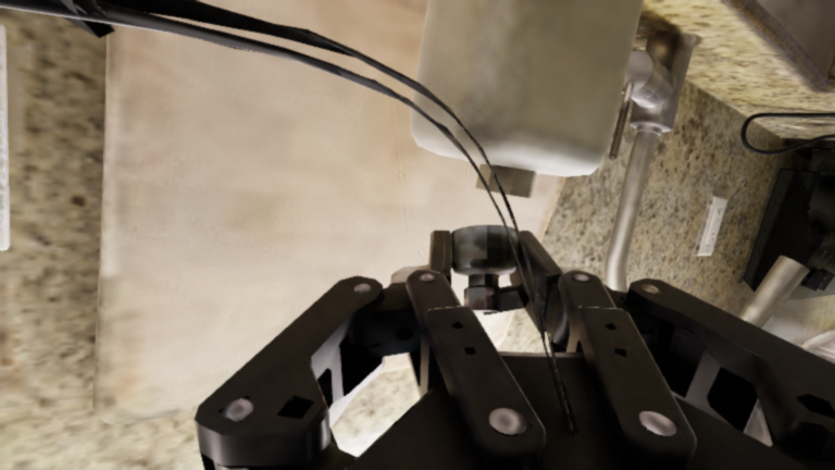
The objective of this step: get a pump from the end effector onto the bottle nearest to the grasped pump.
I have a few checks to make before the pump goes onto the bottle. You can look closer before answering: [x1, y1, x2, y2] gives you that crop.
[340, 130, 570, 360]
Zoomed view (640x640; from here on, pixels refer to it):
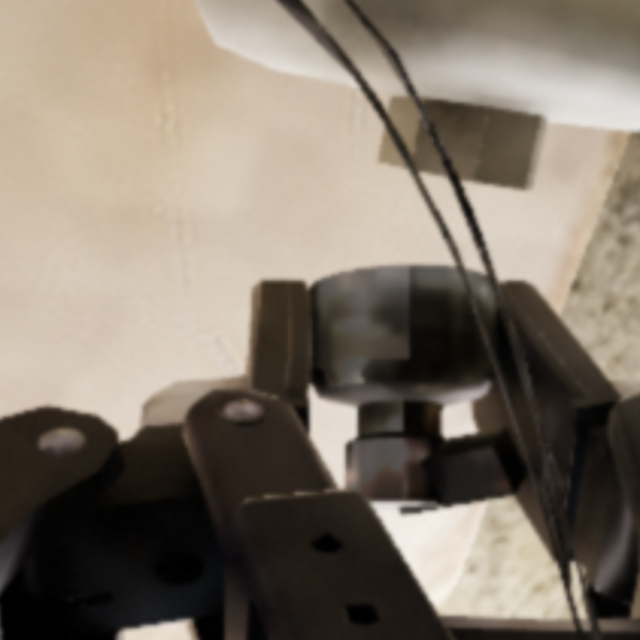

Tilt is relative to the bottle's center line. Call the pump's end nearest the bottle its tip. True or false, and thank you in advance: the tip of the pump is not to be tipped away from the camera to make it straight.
True

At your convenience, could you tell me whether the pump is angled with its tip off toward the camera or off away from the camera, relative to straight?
Away
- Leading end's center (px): (400, 285)
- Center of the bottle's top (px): (454, 175)
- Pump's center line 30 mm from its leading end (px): (398, 504)
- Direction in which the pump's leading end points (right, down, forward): [0.05, -0.97, 0.23]
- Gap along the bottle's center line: 16.6 mm
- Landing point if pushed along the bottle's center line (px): (425, 167)
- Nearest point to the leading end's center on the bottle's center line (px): (427, 302)
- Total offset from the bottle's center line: 11.8 mm
